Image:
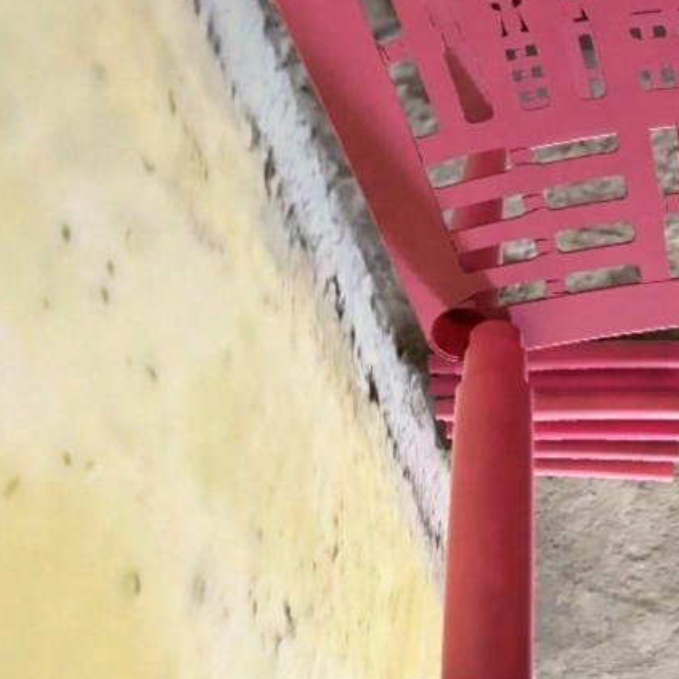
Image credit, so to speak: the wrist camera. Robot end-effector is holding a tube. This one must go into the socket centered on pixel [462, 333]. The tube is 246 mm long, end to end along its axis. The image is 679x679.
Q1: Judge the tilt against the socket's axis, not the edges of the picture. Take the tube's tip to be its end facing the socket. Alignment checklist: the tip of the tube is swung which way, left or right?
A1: left

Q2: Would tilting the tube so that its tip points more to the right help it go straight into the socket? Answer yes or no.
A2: yes

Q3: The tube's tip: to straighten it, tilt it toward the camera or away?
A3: Away, by 14°.

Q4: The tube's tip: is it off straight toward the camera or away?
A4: Toward, by 14°.

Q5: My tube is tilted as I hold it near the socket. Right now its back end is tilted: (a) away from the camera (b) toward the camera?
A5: a

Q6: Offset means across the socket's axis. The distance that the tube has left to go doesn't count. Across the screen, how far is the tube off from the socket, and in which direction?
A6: 12 mm to the right

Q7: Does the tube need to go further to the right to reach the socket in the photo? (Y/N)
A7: N

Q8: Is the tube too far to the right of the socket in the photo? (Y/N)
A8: Y
